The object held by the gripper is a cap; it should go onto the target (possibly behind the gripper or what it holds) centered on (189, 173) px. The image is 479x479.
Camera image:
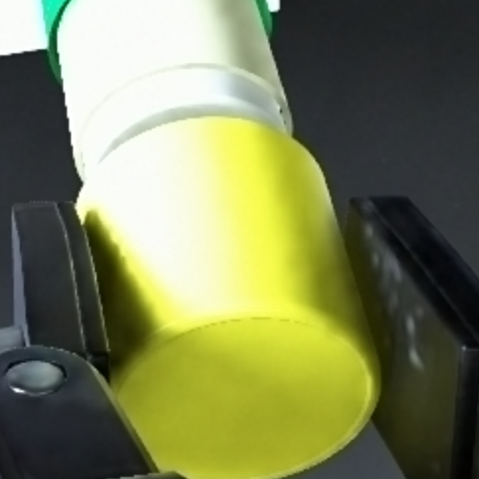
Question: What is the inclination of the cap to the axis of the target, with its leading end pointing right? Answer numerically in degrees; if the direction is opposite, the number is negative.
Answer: +1

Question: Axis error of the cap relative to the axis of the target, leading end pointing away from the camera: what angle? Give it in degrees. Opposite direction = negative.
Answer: +4

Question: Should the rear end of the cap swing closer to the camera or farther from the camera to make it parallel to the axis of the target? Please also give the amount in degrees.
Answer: 4° farther

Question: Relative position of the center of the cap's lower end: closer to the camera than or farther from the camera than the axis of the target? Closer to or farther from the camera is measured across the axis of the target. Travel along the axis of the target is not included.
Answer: Farther

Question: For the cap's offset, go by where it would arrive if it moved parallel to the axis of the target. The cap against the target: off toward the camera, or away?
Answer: away
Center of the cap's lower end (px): (200, 212)
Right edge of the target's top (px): (292, 151)
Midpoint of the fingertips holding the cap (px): (206, 279)
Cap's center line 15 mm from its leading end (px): (219, 305)
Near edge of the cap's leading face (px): (179, 119)
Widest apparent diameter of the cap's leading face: 254 px
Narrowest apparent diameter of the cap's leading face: 178 px
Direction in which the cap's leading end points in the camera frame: [-0.04, -0.63, 0.77]
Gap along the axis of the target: 3.7 mm
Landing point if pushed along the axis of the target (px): (195, 189)
